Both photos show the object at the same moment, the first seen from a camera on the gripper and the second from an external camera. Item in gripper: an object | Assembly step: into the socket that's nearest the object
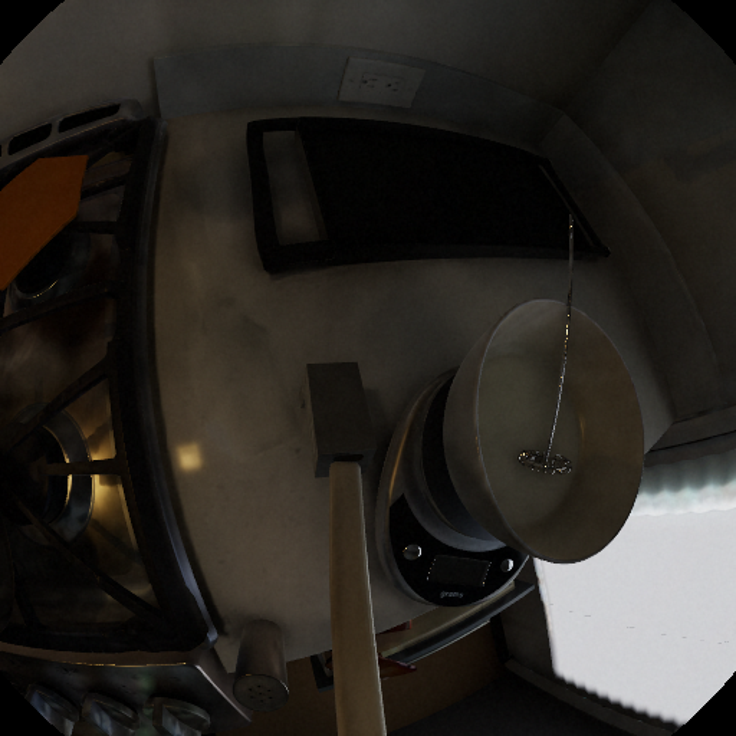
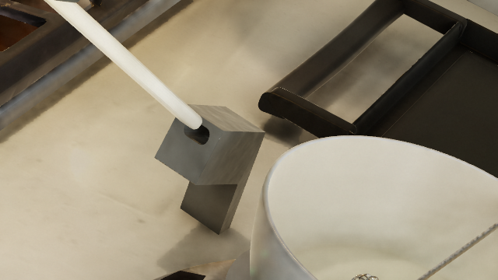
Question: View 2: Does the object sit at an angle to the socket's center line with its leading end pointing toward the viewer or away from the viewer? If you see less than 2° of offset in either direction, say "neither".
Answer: neither
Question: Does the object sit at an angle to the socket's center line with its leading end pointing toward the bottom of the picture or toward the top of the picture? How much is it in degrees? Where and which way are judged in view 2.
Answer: down, 20°
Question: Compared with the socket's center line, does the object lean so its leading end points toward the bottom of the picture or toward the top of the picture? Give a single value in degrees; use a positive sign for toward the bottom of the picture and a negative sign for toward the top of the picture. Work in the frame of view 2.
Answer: 20
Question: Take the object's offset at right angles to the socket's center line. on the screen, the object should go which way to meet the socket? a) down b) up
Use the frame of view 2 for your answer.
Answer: a
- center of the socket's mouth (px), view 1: [347, 458]
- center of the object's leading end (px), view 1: [344, 464]
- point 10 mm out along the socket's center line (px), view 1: [351, 476]
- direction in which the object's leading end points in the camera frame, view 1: [-0.07, -0.57, 0.82]
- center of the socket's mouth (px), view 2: [196, 132]
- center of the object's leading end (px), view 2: [192, 120]
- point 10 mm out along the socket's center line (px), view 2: [188, 131]
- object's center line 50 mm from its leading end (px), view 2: [152, 87]
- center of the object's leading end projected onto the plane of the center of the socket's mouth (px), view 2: [196, 121]
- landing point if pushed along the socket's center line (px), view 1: [343, 455]
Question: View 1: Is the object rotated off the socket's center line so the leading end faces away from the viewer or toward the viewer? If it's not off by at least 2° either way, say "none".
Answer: away
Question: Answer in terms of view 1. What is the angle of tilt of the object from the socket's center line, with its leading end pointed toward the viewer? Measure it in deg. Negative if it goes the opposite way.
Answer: -18
